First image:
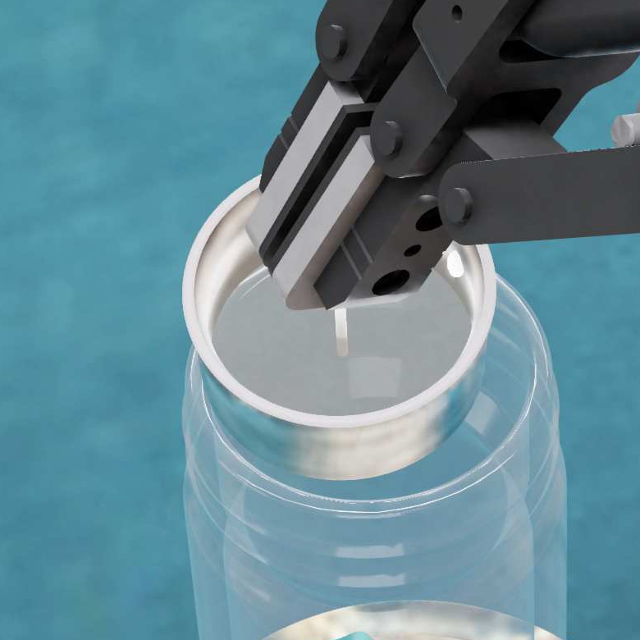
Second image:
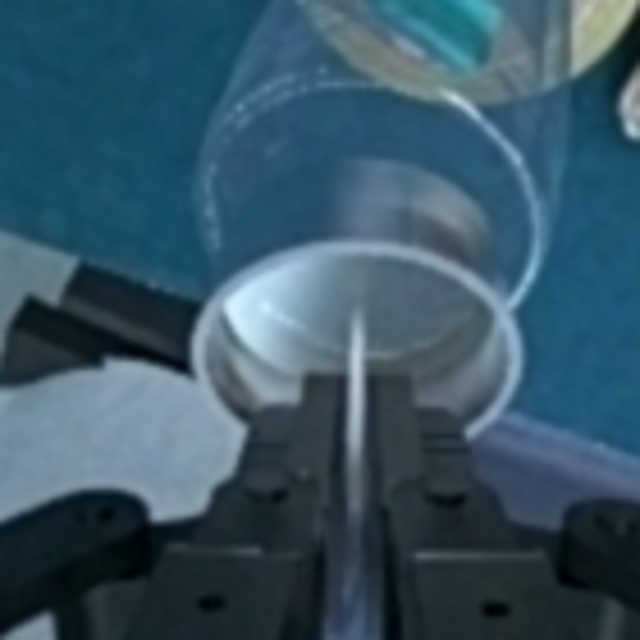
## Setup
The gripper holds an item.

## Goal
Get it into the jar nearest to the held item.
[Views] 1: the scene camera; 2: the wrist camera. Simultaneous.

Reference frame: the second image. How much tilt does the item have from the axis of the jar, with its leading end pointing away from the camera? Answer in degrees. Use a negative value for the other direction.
-2
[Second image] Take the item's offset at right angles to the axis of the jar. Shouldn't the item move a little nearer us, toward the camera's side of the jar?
Yes
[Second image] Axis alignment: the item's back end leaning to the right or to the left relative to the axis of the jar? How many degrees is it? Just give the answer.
10° right
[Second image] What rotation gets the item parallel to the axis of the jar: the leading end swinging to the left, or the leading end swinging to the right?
Right
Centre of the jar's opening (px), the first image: (368, 370)
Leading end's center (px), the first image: (342, 354)
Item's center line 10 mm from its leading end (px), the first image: (341, 323)
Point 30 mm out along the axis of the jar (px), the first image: (361, 251)
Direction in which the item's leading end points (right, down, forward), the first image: [0.04, 0.46, 0.89]
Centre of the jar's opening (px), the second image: (366, 228)
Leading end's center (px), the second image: (358, 271)
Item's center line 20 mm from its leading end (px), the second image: (357, 359)
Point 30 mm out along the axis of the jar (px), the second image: (331, 347)
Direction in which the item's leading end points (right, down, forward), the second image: [0.04, -0.74, 0.67]
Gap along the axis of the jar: 6.3 mm
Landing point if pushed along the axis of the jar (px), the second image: (364, 248)
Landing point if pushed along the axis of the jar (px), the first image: (344, 378)
